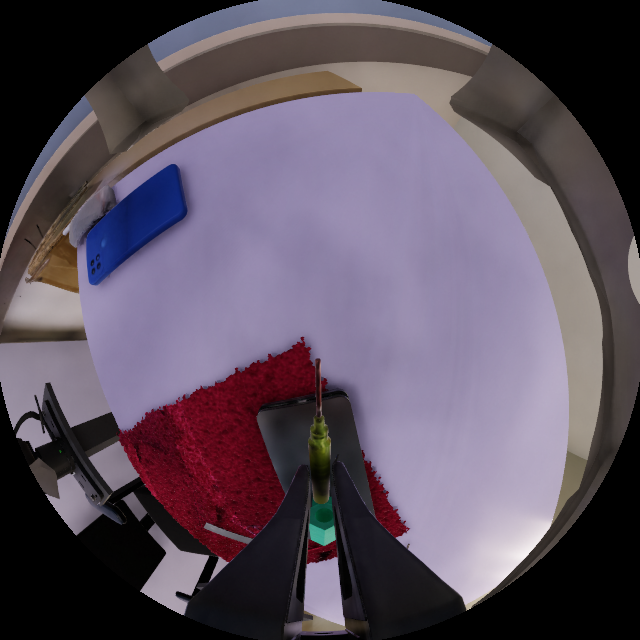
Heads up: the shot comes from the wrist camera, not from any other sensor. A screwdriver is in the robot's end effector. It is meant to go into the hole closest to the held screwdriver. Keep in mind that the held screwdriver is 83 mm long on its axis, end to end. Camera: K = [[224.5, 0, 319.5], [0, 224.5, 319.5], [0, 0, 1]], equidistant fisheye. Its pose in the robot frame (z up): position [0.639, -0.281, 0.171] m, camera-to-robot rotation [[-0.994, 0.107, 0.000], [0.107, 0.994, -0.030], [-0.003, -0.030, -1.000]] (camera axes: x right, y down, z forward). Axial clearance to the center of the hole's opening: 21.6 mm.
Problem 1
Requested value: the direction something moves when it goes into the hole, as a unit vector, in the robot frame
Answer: [0.09, 0.93, -0.36]

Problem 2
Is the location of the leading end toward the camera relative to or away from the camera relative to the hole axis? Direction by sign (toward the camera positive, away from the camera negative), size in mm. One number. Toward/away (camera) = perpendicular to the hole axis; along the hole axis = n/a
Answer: -2.1

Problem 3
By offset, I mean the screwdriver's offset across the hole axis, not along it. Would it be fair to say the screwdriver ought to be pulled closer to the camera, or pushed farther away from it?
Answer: pulled

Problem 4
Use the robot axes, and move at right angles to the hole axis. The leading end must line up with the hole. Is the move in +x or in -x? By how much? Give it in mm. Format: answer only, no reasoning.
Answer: -x, 1.6 mm

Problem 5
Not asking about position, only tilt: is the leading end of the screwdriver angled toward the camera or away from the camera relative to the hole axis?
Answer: Toward

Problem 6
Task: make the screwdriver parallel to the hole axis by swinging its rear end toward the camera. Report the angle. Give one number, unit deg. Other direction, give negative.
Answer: 4

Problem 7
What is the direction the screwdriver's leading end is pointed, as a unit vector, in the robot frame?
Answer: [0.09, 0.95, -0.30]

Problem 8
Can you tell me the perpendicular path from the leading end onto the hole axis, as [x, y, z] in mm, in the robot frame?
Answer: [-1.6, 0.9, 2.0]

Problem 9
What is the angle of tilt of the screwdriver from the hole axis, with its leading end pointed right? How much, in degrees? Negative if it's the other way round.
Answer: 1
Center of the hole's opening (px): (324, 515)
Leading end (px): (321, 498)
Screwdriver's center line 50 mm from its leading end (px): (319, 435)
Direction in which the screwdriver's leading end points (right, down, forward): [0.02, 0.96, 0.27]
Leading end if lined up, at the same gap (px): (324, 501)
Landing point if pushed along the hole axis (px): (321, 512)
